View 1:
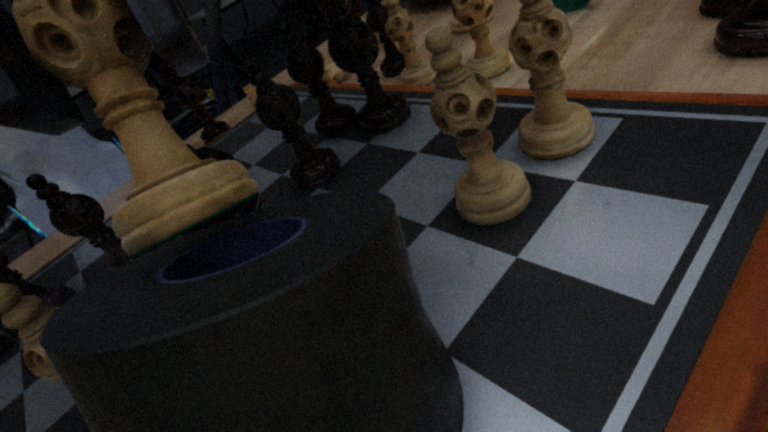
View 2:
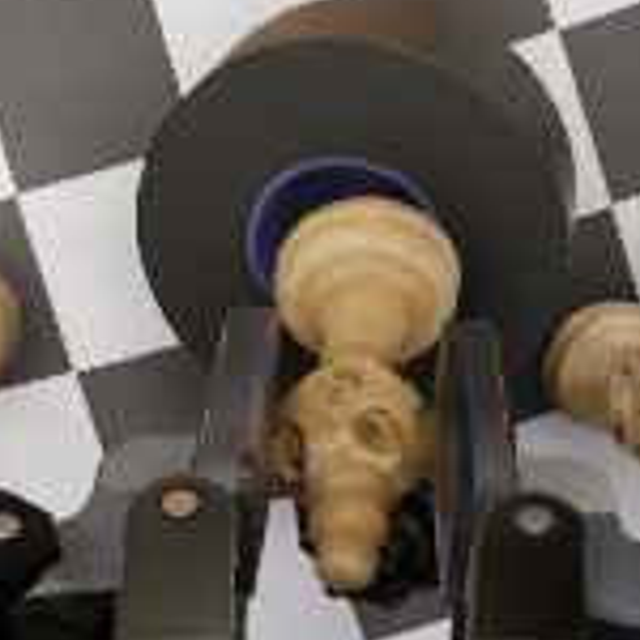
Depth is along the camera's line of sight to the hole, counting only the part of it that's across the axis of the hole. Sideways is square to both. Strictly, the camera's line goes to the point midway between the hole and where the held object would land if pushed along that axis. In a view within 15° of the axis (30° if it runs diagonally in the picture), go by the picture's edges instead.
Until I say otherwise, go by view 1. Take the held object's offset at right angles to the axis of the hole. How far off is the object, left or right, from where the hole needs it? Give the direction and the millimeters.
5.0 mm left
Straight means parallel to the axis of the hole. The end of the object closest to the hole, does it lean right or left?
It leans right.
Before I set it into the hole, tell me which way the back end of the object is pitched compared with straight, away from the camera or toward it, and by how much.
Away from the camera by 9°
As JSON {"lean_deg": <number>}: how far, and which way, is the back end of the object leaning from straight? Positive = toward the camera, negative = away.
{"lean_deg": -9}
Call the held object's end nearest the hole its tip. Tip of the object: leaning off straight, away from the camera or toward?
Toward
